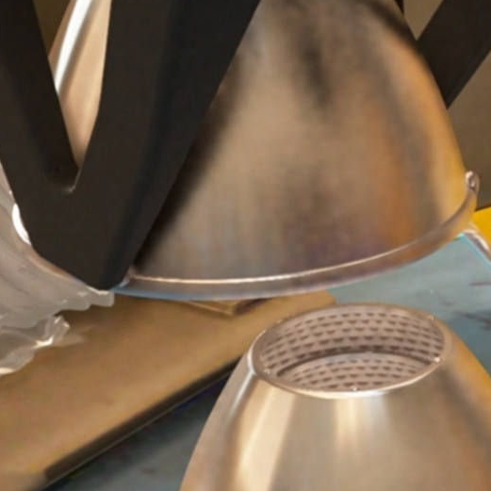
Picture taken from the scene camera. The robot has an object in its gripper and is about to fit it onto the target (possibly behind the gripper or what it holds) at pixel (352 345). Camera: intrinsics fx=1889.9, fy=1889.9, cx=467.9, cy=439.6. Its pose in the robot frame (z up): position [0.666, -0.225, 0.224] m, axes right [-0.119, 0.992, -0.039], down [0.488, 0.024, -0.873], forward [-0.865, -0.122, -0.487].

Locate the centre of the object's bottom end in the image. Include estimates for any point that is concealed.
[246, 208]

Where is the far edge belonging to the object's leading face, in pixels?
[244, 135]

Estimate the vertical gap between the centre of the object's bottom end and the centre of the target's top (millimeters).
18.2 mm

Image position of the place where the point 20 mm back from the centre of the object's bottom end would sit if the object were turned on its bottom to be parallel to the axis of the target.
[233, 84]

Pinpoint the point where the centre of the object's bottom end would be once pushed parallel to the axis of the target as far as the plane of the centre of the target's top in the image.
[257, 314]

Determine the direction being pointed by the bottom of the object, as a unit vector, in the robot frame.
[0.03, -0.01, -1.00]

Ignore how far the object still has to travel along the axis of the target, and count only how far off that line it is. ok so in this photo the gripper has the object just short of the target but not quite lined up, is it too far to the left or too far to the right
too far to the left

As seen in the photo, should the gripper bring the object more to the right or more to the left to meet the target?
It should bring it more to the right.

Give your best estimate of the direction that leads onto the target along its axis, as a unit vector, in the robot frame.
[0.00, 0.00, -1.00]

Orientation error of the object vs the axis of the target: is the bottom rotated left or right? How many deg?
Left, 1.1 deg

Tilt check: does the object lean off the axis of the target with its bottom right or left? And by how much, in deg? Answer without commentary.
Left, 1.1 deg

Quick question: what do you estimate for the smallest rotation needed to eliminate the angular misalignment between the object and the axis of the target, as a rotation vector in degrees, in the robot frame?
[1, 1, 0]

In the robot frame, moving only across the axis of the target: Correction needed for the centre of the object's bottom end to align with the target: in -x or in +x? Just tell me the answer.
+x

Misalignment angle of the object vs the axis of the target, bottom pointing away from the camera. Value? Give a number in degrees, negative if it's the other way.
-1.3

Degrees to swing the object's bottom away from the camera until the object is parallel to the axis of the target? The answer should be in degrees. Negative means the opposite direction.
1.3

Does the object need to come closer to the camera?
Yes.

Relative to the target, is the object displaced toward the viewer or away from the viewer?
Away from the viewer

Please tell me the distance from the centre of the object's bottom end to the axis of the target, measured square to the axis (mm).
20.0 mm
